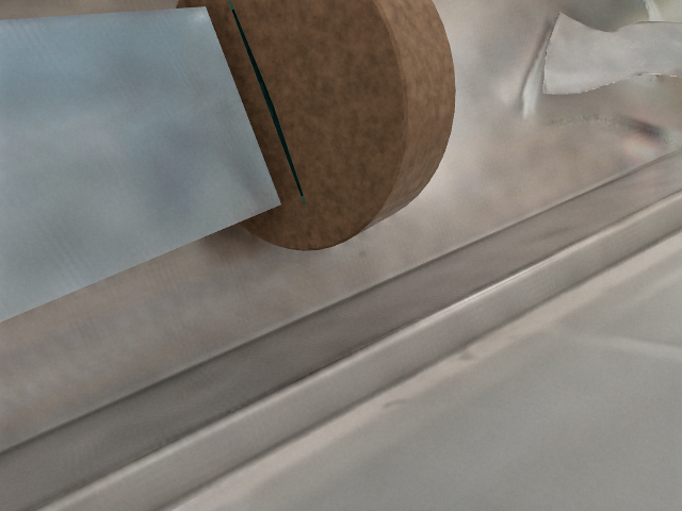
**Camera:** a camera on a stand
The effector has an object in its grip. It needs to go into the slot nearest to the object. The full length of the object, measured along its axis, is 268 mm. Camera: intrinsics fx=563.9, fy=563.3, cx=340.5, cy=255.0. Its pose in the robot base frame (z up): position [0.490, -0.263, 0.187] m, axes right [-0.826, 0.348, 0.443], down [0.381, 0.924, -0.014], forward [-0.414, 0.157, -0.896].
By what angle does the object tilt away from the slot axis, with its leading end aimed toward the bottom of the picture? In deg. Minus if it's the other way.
-0.9
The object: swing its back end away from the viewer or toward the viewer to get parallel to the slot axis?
toward
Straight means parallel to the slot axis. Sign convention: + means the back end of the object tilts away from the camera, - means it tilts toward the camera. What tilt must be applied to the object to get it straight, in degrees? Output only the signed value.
-3.9
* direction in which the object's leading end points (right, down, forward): [0.63, -0.36, 0.69]
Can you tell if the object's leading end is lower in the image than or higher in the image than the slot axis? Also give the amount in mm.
higher, 0.3 mm
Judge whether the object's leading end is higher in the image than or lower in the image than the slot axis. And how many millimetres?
higher, 0.3 mm
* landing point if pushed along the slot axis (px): x=274, y=102
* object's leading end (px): x=244, y=108
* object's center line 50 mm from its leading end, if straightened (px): x=44, y=151
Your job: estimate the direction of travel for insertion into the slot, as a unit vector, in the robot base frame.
[-0.92, 0.00, -0.40]
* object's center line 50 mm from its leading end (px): x=37, y=157
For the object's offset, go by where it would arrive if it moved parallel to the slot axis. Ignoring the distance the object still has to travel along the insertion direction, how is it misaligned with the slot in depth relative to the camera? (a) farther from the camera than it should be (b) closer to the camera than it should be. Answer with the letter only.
b
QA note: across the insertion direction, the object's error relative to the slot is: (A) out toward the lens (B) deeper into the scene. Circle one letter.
A
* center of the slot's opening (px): x=270, y=104
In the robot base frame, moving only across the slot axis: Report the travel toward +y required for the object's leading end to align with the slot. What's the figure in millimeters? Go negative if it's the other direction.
0.0
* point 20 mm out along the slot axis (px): x=212, y=117
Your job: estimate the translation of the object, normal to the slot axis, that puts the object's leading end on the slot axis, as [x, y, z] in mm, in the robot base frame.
[0.8, 0.0, -1.8]
